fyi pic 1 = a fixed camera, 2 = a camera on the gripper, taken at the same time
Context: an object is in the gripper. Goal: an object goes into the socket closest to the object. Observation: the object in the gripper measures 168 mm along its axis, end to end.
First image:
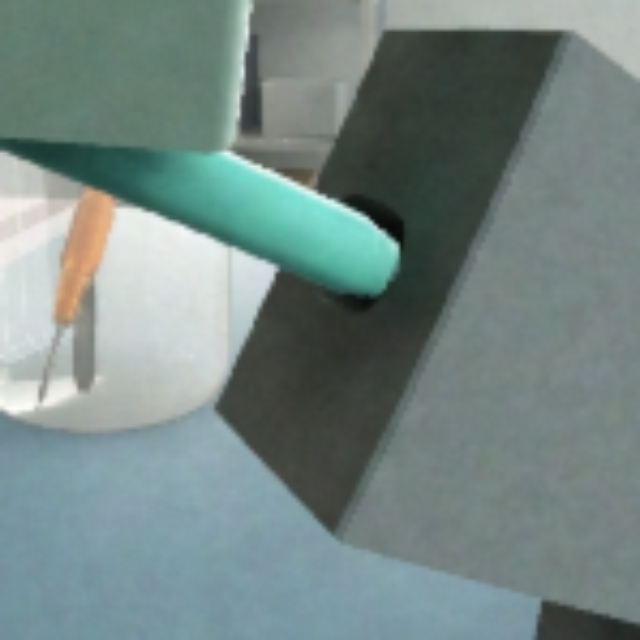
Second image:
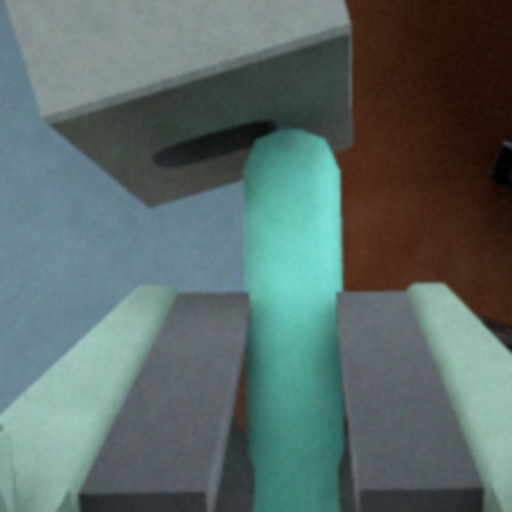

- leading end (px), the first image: [390, 272]
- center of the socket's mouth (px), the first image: [352, 252]
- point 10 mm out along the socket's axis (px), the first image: [252, 205]
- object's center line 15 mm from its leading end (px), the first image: [210, 189]
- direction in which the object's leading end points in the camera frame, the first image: [0.91, 0.38, 0.14]
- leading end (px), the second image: [291, 132]
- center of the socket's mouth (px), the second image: [215, 145]
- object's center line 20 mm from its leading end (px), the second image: [293, 322]
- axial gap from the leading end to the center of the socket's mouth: 1 mm
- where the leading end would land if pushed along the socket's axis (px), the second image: [288, 123]
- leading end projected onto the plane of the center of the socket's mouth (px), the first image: [399, 276]

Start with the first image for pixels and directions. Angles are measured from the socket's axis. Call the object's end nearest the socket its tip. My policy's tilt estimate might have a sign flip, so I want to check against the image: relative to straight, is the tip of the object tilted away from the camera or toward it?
The tip is tilted toward the camera.

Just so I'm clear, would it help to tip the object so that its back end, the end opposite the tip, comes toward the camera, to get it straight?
Yes

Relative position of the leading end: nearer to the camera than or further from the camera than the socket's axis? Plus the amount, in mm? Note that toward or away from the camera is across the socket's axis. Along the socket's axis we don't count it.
8 mm nearer

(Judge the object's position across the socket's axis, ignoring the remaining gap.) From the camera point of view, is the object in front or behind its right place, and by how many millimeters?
In front, 8 mm

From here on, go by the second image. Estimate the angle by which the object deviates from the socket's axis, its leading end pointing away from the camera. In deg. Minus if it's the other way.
-1

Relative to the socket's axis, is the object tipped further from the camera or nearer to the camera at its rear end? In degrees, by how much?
1° further
